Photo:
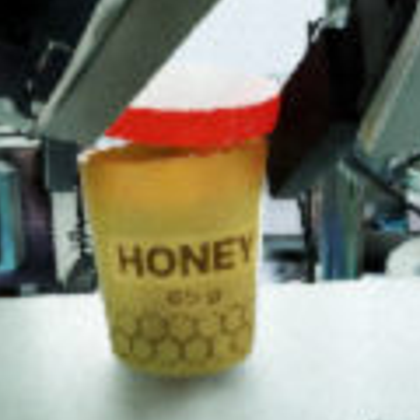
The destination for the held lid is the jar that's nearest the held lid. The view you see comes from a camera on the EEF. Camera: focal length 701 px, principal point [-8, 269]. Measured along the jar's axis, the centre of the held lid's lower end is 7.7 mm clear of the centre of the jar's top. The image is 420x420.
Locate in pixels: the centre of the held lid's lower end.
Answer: [167, 115]
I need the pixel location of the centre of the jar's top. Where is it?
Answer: [168, 146]
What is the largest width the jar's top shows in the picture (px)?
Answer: 193
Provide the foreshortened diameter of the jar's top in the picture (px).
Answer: 22
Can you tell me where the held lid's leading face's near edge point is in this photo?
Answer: [165, 146]
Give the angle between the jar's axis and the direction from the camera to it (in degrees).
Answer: 83
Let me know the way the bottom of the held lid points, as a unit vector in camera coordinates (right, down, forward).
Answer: [0.02, 0.89, 0.46]
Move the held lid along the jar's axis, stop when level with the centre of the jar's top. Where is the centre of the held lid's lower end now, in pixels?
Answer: [169, 147]
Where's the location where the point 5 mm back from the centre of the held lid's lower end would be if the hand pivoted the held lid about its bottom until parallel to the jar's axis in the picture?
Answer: [166, 94]
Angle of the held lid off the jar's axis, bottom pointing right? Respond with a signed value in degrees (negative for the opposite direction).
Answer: -8
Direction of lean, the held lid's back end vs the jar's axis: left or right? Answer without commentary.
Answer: right
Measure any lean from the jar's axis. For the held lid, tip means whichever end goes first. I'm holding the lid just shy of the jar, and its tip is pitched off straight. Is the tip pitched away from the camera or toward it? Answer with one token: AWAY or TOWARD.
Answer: AWAY
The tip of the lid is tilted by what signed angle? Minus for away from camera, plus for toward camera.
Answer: -11°
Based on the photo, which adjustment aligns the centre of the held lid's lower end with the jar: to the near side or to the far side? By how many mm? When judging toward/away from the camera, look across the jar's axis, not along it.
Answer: Hard to tell from this view: probably between 22 mm to the near side and 8 mm to the far side. I'd look again from closer, or from another side.
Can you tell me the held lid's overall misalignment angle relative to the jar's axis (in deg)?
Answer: 14
